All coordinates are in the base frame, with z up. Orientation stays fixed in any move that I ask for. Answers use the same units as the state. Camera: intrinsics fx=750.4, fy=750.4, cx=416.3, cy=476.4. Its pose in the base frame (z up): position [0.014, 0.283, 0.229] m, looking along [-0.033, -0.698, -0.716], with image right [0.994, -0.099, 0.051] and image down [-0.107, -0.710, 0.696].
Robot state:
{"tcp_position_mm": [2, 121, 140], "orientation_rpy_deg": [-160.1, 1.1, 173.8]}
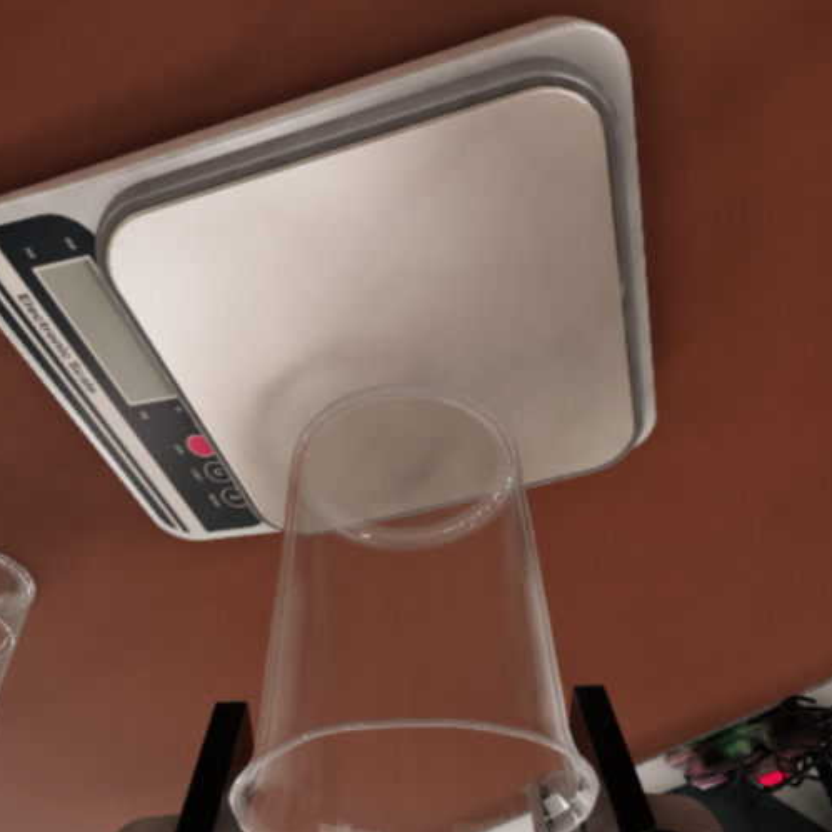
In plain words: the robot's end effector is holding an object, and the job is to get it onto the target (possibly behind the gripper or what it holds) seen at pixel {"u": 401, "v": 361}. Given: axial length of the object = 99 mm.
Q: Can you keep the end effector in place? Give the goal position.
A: [2, 121, 140]
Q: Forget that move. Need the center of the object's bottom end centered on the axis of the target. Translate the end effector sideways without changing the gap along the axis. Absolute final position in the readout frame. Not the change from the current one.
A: [4, 137, 140]
